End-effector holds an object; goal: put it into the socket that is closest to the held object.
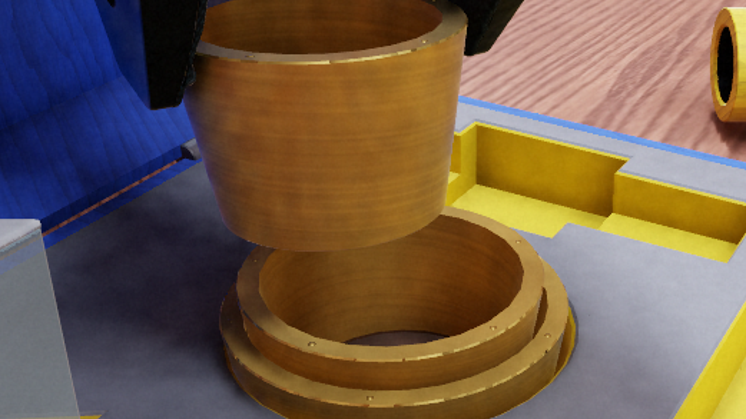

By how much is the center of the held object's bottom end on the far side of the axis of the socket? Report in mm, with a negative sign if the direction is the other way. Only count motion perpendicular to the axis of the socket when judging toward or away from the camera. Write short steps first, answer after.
Leading end at (336, 206), socket at (394, 272)
Gap along the axis ≈ 15.1 mm
Pushed straight in, it lands at (341, 286)
Its miss has a component of 11.5 px closer to the camera
Scale that way ≈ 3.16 px/mm
Offset = 11.5 / 3.16 = 3.6 mm
=> -3.6
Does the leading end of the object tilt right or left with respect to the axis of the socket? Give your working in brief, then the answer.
Leading end at (336, 206)
30 mm back along its center line: (318, 20)
If it were straight, that would be at (324, 25)
The difference has a component of 6.2 px left
At about 7.12 px/mm, that's 6.2 / 7.12 = 0.9 mm
Its top leans asin(0.9 / 30) = 2° that way, so its leading end points right
=> right
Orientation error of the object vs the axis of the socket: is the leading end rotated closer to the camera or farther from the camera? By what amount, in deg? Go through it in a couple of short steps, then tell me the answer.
If it were straight, the object would be seen about 62° from end-on
It's seen about 67° from end-on
Its top leans 67 - 62 = 5° farther from the camera, so its leading end points closer to the camera
=> 5° closer
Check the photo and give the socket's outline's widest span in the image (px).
262
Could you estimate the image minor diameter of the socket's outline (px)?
134
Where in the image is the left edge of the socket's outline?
(258, 280)
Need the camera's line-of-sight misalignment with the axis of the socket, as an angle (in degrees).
58
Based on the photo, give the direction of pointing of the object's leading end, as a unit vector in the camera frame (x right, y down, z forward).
[-0.04, 0.90, 0.43]
